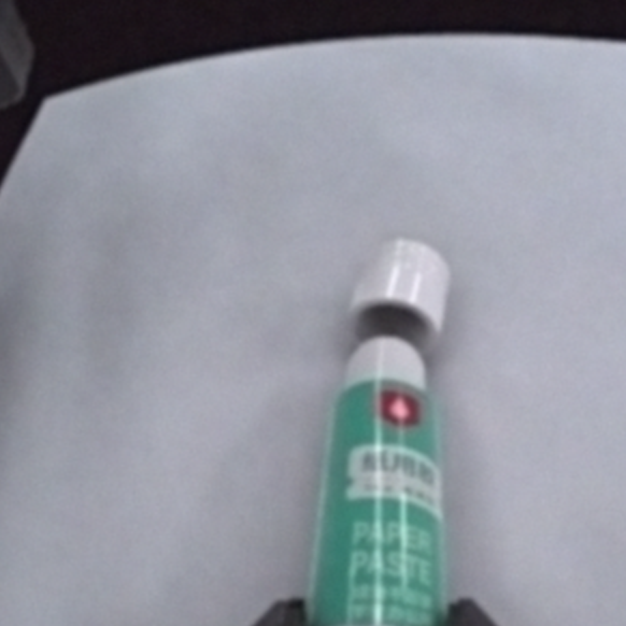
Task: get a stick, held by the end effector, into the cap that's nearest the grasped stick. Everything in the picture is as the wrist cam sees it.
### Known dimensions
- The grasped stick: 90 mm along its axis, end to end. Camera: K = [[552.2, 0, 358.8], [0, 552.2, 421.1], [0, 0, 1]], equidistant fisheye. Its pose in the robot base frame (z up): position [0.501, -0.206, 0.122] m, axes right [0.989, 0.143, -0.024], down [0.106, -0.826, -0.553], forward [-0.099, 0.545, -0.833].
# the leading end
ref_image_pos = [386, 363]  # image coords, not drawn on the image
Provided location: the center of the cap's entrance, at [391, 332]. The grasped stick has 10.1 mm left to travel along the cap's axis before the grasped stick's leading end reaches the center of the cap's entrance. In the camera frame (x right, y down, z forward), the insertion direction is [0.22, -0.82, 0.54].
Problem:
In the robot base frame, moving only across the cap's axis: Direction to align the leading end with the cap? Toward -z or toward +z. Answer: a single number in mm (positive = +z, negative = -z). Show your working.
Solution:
Move to the right ≈ -0.5 mm, along [0.99, -0.07, -0.14]
Move further from the camera ≈ -1.0 mm, along [-0.14, 0.01, -0.99]
z: -0.5 × -0.14 + -1.0 × -0.99 = 1.1 mm
Answer: 1.1
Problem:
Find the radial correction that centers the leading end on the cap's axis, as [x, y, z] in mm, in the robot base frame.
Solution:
[-0.4, 0.0, 1.0]
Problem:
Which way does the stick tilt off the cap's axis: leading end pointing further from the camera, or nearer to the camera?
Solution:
Further
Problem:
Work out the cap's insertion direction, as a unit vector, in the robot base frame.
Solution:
[0.08, 1.00, 0.00]
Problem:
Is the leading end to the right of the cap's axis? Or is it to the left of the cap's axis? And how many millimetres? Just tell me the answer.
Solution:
Right, 0.5 mm
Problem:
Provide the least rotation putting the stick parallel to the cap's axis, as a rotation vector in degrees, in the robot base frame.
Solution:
[9, -1, -9]
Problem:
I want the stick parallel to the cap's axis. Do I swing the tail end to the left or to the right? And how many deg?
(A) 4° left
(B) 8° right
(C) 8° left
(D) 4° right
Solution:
C
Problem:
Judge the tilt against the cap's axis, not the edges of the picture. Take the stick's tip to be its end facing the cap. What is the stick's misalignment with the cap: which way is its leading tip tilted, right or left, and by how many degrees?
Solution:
Left, 8 degrees
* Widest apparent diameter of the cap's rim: 78 px
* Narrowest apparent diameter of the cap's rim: 52 px
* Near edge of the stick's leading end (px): [391, 337]
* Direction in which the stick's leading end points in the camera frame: [0.06, -0.73, 0.68]
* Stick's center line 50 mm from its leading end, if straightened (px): [340, 543]
